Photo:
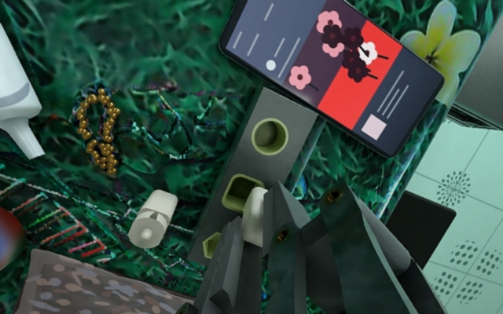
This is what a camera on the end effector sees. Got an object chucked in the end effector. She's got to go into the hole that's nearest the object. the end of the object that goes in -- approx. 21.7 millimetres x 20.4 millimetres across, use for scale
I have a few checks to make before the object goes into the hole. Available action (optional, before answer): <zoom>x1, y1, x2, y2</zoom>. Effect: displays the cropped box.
<zoom>210, 150, 320, 260</zoom>
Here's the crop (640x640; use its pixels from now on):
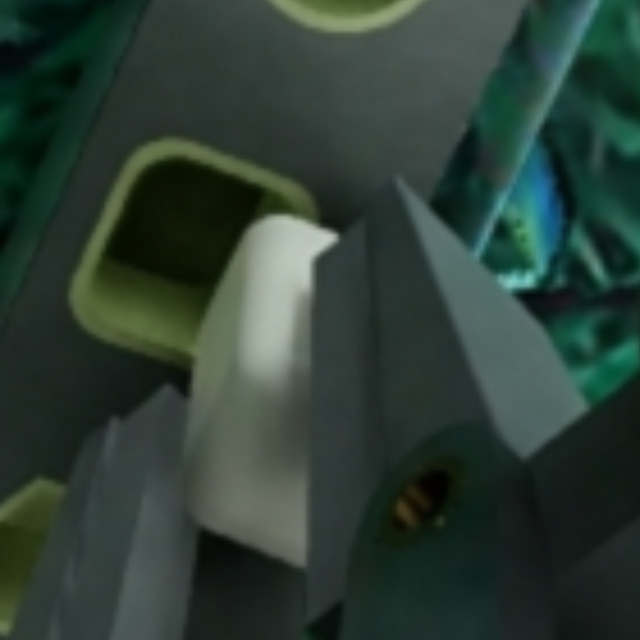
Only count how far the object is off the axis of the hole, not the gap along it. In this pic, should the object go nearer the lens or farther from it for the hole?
Nearer
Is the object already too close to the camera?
No
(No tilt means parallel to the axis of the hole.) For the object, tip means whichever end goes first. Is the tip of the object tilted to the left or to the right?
The tip is tilted to the right.
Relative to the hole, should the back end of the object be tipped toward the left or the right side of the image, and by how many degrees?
Toward the right side, 9 degrees
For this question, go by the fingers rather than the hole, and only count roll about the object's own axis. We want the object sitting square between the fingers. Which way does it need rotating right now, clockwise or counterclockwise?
It needs rotating clockwise, by 23°.
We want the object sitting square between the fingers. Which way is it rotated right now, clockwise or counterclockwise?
Right now it's rotated counterclockwise, by 23°.
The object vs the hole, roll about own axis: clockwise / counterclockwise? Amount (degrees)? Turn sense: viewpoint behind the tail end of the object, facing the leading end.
1 deg counterclockwise
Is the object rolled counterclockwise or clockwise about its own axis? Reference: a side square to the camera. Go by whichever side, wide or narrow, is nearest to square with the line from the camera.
Clockwise
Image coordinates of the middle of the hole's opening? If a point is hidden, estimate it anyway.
(195, 259)
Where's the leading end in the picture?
(298, 312)
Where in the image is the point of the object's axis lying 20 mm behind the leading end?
(304, 398)
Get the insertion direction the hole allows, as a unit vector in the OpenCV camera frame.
[-0.14, -0.23, 0.96]
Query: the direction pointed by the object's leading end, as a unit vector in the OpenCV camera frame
[0.01, -0.25, 0.97]
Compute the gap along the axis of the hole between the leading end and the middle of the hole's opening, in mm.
3
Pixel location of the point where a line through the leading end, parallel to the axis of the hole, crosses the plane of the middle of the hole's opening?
(293, 300)
